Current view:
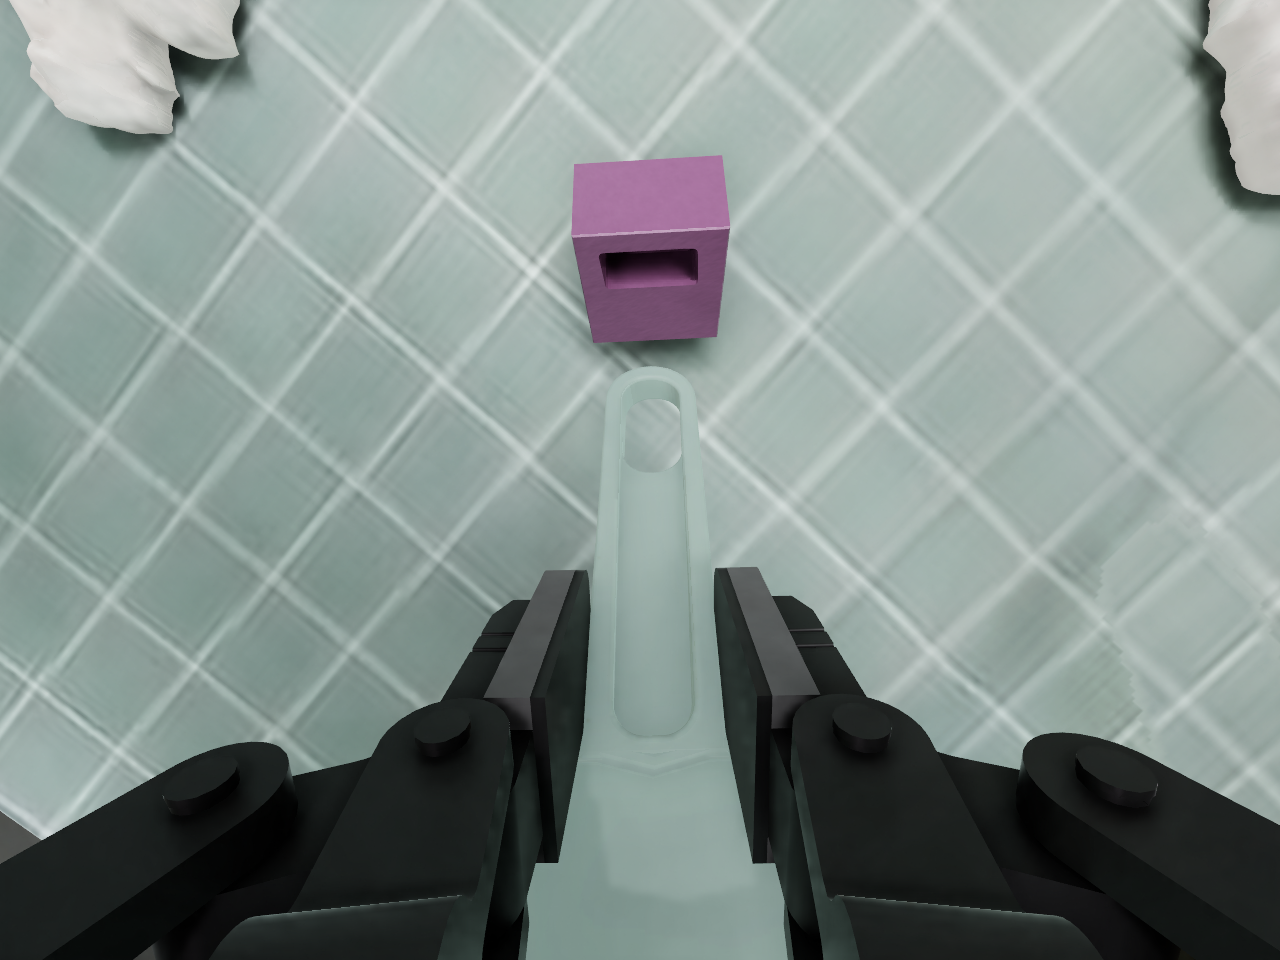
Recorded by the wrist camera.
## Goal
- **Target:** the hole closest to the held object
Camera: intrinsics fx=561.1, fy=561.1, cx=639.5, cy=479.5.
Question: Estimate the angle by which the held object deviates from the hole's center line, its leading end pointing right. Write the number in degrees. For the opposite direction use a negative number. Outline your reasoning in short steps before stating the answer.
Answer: Leading end at (652, 376)
50 mm back along its center line: (653, 567)
If it were straight, that would be at (659, 582)
The difference has a component of 5.4 px left
At about 5.08 px/mm, that's 5.4 / 5.08 = 1.1 mm
Its back end leans asin(1.1 / 50) = 1° that way, so its leading end points right
Answer: 1

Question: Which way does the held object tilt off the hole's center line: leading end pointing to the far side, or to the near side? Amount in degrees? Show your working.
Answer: If it were straight, the held object would be seen about 56° from end-on
It's seen about 46° from end-on
Its back end leans 56 - 46 = 10° to the near side, so its leading end points to the far side
Answer: far side, 10°

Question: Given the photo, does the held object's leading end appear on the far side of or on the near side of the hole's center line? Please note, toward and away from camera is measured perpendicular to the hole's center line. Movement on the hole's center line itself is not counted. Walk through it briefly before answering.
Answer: Leading end at (652, 376), hole at (649, 269)
Gap along the axis ≈ 30.6 mm
Pushed straight in, it lands at (649, 277)
Its miss has a component of 7.5 px to the far side
Scale that way ≈ 2.84 px/mm
Offset = 7.5 / 2.84 = 2.6 mm
Answer: far side

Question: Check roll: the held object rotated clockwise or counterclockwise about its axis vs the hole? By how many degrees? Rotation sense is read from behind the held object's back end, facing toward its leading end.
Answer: clockwise, 1°
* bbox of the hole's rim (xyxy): [598, 247, 699, 289]
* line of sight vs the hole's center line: 46°
